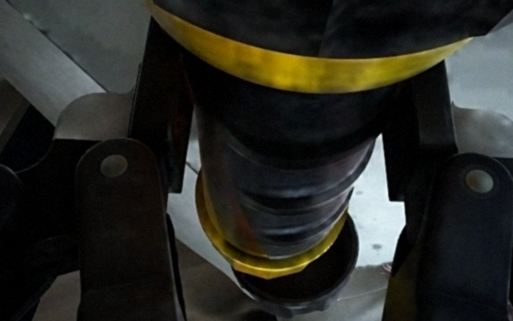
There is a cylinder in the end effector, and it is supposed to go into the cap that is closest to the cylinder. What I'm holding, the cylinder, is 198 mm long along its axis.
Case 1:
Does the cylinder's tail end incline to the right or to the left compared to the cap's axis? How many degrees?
5 degrees right

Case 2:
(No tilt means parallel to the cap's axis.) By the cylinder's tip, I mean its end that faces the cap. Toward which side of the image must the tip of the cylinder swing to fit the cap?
Right

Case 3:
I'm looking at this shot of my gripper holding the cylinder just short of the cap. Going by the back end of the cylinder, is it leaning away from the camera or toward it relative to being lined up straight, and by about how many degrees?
Toward the camera, 10°

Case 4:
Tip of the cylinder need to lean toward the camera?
Yes

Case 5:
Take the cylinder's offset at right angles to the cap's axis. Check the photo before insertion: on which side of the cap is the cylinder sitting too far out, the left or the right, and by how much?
The left, 8.4 mm

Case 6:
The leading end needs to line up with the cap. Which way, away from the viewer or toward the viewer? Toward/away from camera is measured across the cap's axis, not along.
Toward

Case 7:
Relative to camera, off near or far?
Far

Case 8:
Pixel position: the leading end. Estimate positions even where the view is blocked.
(268, 216)

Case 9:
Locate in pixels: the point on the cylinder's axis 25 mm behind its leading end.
(272, 193)

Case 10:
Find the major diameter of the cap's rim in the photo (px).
120

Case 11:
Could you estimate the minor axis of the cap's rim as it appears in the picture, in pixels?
109

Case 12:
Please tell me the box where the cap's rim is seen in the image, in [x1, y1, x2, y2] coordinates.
[232, 189, 352, 298]

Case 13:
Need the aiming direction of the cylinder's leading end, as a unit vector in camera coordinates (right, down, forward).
[-0.03, 0.38, 0.92]

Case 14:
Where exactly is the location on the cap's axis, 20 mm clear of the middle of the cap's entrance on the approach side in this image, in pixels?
(291, 217)

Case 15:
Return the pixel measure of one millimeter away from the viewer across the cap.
2.3

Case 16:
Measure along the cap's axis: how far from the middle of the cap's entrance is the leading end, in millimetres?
20.3 mm

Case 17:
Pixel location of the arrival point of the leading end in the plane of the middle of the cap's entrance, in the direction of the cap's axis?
(271, 239)

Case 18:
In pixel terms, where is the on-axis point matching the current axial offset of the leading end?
(291, 217)

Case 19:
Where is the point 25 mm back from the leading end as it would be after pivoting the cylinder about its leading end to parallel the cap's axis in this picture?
(264, 181)
